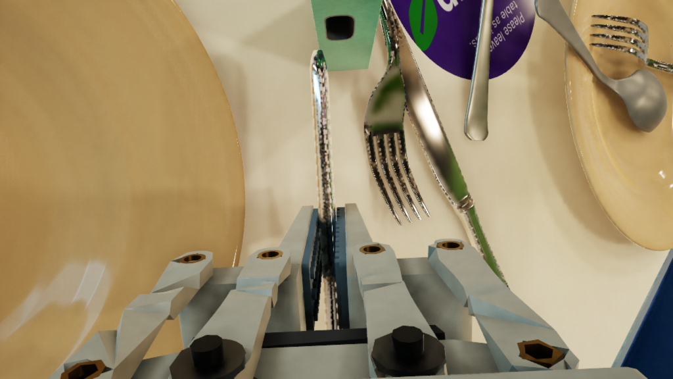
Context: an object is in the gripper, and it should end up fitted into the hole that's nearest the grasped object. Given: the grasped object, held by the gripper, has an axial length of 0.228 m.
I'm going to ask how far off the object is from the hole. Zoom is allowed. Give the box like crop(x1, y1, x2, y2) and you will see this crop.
crop(160, 0, 520, 360)
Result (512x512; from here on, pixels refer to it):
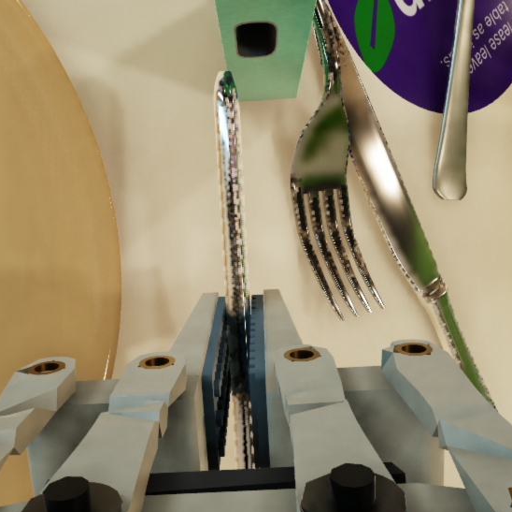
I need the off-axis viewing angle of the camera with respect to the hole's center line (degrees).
71°
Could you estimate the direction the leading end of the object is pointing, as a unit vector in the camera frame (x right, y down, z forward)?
[-0.05, -1.00, -0.01]
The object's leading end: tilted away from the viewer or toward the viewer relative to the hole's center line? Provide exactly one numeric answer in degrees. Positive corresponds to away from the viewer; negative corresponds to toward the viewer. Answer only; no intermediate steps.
-1
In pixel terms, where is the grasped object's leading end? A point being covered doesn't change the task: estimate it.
(225, 75)
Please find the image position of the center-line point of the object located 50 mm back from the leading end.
(236, 282)
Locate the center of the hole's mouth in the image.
(256, 40)
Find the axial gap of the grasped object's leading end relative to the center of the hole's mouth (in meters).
0.0070 m
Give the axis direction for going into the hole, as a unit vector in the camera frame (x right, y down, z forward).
[-0.07, -1.00, 0.00]
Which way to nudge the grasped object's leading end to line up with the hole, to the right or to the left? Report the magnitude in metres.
Right, 0.0079 m
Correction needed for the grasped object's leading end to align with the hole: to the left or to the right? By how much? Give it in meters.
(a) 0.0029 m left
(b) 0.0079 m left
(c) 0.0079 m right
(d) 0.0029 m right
c
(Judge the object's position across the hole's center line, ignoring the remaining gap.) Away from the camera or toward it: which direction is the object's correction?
Toward the camera.
